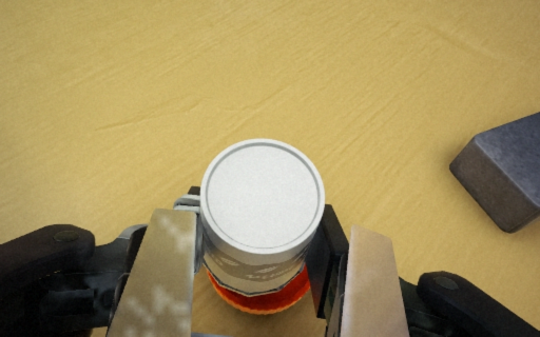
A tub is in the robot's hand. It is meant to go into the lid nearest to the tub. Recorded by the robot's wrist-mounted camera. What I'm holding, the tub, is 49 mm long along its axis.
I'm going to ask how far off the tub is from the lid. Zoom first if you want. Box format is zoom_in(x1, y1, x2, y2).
zoom_in(110, 87, 360, 337)
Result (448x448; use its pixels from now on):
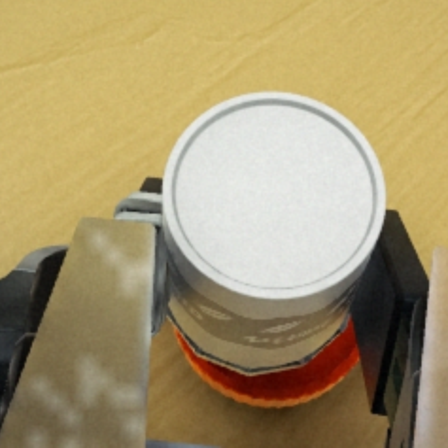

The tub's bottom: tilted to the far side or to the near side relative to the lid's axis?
Far side

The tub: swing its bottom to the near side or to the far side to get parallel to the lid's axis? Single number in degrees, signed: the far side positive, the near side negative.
-8

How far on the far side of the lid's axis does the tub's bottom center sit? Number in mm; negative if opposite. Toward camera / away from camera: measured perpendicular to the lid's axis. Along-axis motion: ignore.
-2.2

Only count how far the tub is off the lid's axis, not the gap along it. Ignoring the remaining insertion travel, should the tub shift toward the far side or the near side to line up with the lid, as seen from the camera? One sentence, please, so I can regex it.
It should shift toward the far side.

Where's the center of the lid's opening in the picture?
(274, 292)

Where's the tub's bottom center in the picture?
(259, 271)

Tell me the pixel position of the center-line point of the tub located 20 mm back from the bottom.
(264, 244)

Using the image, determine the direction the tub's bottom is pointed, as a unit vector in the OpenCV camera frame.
[-0.09, 0.45, 0.89]

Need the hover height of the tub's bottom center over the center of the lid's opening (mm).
15.4

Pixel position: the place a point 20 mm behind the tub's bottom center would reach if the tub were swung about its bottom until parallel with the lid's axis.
(266, 230)

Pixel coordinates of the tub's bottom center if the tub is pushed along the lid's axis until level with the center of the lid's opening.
(255, 297)
